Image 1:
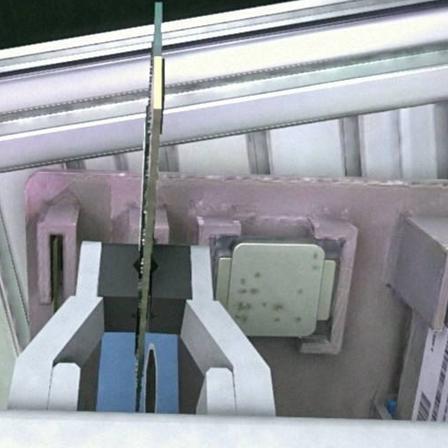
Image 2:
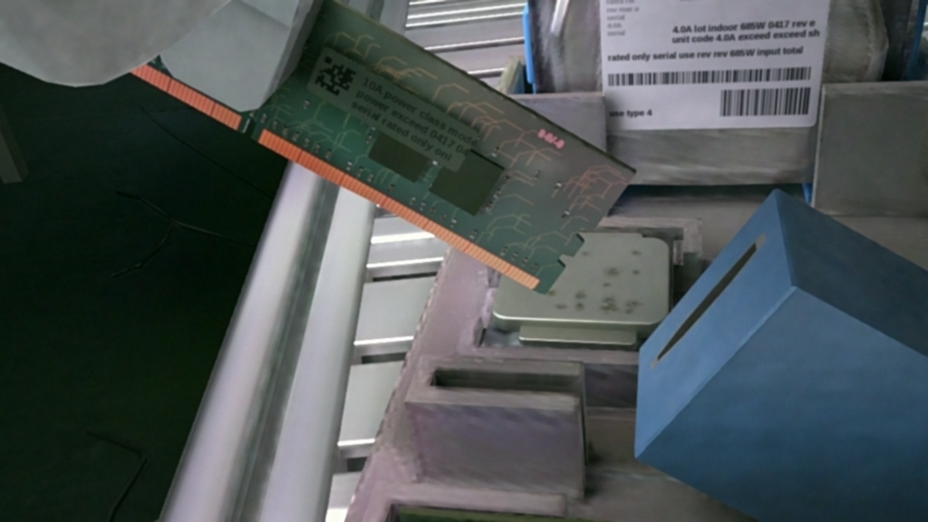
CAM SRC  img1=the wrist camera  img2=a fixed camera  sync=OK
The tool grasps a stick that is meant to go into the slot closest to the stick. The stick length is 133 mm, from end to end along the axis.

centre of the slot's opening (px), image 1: (150, 387)
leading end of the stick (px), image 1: (138, 367)
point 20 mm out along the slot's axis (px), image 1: (152, 364)
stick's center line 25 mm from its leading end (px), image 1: (140, 334)
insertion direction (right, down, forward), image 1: [-0.04, 0.66, 0.75]
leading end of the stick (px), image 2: (588, 236)
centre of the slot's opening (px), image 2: (704, 305)
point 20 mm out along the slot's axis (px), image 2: (611, 256)
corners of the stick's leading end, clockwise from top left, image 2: (636, 169), (636, 173), (544, 296), (545, 292)
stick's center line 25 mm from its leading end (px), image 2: (464, 167)
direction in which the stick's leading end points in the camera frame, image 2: [0.87, 0.48, 0.11]
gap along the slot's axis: 27 mm
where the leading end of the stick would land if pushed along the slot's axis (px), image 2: (719, 305)
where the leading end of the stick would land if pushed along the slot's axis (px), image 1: (137, 398)
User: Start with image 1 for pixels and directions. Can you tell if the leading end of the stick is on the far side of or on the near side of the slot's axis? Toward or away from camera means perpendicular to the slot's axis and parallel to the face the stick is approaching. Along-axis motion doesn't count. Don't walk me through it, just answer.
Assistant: near side
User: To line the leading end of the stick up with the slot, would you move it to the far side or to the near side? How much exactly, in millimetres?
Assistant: 5 mm to the far side
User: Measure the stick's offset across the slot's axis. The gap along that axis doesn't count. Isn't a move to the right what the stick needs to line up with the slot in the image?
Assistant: Yes
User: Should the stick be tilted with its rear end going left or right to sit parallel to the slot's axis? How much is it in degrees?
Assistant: 0.6 degrees left
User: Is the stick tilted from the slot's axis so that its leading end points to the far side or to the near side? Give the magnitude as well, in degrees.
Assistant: 1.1 degrees to the far side
